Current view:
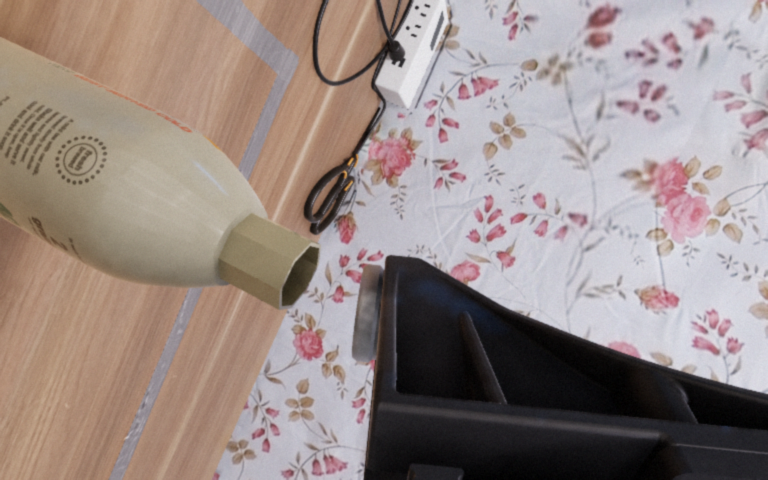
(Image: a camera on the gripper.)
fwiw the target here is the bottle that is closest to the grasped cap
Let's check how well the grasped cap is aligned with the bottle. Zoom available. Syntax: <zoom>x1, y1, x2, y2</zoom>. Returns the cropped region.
<zoom>250, 190, 440, 380</zoom>
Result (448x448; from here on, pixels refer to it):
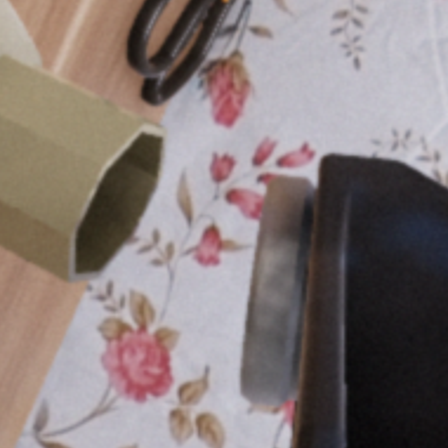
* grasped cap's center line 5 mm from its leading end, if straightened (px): (285, 301)
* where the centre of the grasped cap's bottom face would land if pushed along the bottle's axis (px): (114, 213)
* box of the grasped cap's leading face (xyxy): [238, 174, 270, 401]
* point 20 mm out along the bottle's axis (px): (234, 262)
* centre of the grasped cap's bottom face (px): (255, 285)
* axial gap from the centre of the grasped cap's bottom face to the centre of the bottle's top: 24.4 mm
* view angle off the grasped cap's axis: 87°
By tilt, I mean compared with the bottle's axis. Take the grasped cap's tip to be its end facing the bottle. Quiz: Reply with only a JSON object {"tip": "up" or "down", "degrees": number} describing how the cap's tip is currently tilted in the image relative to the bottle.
{"tip": "down", "degrees": 20}
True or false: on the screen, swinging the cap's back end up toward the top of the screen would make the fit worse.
True
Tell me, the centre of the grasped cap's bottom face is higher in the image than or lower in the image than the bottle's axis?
lower
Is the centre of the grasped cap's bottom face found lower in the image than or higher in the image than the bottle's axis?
lower
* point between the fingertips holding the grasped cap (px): (354, 246)
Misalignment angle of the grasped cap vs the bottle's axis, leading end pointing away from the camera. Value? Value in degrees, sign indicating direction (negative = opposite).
-8
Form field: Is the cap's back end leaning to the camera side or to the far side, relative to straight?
The back end leans 8° to the far side.
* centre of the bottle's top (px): (119, 204)
